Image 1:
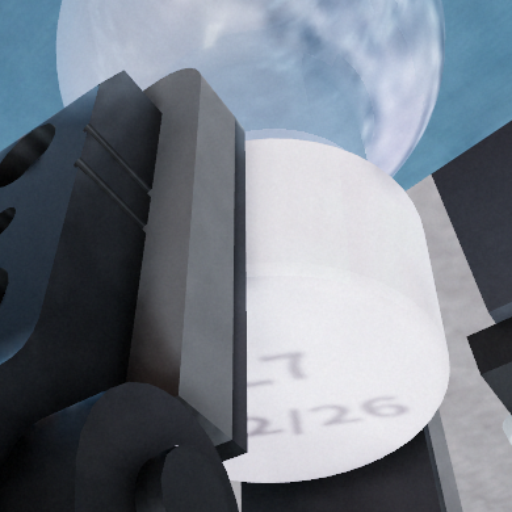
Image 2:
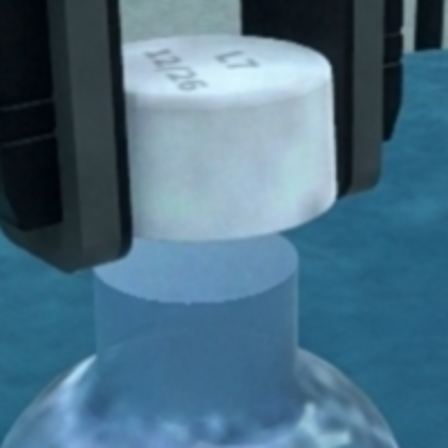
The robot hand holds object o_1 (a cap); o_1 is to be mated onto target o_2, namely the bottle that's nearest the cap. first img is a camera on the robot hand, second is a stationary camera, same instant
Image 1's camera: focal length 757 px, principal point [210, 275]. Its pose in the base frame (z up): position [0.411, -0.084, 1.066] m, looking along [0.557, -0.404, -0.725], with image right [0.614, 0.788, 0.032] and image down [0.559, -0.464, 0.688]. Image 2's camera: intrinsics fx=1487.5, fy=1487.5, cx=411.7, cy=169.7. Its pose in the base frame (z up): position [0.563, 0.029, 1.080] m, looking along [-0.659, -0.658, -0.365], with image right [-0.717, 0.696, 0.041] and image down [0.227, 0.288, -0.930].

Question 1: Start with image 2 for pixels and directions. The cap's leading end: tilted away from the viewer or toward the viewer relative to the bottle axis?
Toward
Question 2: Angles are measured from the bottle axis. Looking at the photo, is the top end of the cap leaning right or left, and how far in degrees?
Left, 2°
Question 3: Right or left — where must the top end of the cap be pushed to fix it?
It must be pushed to the right.
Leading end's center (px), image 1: [269, 263]
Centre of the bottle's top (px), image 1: [264, 226]
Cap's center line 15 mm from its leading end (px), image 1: [274, 377]
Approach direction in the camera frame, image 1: [-0.03, -0.69, 0.73]
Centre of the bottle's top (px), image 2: [195, 257]
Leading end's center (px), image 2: [209, 196]
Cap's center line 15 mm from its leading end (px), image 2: [204, 82]
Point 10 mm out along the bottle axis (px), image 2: [194, 185]
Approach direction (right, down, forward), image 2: [-0.04, 0.93, 0.36]
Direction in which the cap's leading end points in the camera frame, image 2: [0.00, 0.95, 0.32]
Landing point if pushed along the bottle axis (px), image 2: [209, 256]
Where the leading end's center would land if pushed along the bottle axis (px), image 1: [262, 214]
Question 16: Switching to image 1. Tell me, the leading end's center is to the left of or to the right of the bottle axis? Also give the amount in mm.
Left, 0.1 mm
